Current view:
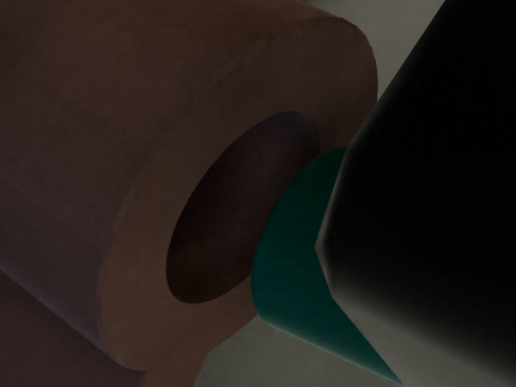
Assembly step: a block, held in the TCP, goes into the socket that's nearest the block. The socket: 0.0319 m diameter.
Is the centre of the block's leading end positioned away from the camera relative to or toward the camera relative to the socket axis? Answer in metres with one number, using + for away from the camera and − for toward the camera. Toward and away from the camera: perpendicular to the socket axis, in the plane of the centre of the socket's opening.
0.008
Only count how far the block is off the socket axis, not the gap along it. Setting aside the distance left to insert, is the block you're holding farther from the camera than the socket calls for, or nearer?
Farther
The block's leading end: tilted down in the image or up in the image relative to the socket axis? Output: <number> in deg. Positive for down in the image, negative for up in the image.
9
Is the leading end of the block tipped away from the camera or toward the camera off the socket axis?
away
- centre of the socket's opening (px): (244, 212)
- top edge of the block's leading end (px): (356, 149)
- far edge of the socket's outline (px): (284, 235)
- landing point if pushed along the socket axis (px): (271, 215)
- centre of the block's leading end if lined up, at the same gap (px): (282, 235)
